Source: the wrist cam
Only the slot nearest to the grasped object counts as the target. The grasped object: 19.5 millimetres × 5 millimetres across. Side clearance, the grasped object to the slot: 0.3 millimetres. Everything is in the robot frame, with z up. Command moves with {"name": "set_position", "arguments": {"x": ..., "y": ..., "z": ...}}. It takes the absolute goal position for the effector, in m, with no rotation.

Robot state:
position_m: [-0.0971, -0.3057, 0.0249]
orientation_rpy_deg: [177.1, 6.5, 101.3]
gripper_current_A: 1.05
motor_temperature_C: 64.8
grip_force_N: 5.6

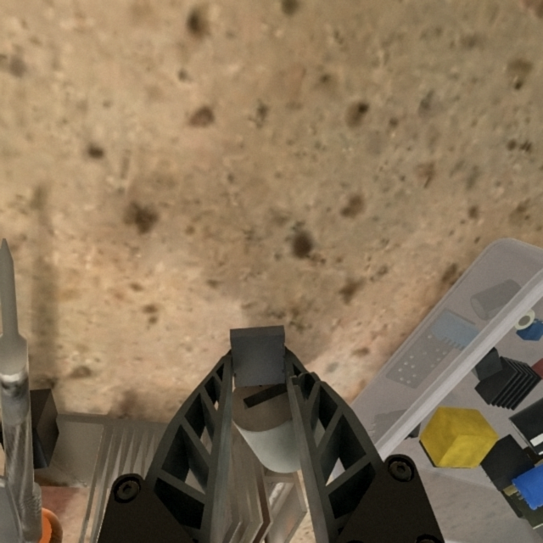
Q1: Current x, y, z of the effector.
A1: [-0.0971, -0.3057, 0.0249]
